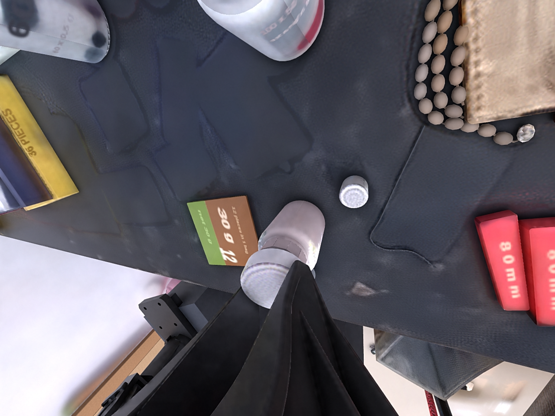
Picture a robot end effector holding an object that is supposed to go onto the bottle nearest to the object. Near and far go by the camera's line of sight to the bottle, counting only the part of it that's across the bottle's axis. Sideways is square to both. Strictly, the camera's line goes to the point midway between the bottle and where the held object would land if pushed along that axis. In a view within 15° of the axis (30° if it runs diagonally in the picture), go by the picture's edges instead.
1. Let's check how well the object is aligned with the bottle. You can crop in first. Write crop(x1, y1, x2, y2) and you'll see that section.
crop(230, 190, 340, 300)
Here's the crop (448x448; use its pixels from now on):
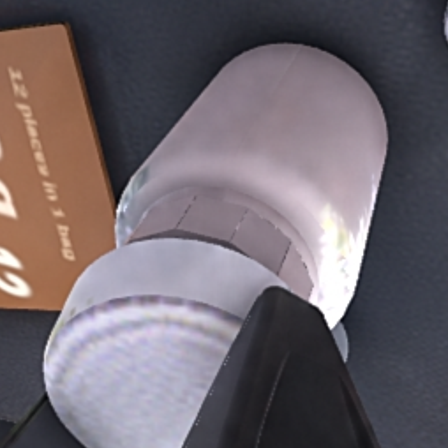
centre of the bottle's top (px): [196, 320]
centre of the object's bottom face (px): [191, 332]
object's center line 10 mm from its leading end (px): [178, 383]
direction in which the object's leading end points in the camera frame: [0.18, -0.46, 0.87]
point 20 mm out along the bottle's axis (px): [148, 415]
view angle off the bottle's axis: 43°
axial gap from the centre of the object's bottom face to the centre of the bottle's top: 3.1 mm
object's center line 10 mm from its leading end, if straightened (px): [167, 378]
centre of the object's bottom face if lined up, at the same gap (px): [190, 333]
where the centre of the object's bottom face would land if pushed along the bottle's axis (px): [197, 318]
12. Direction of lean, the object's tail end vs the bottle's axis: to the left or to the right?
right
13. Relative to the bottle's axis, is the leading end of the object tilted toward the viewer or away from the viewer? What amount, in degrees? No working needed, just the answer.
0°
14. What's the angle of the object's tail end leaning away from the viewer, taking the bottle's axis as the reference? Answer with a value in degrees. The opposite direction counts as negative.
0
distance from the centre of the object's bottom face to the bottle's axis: 0.3 mm
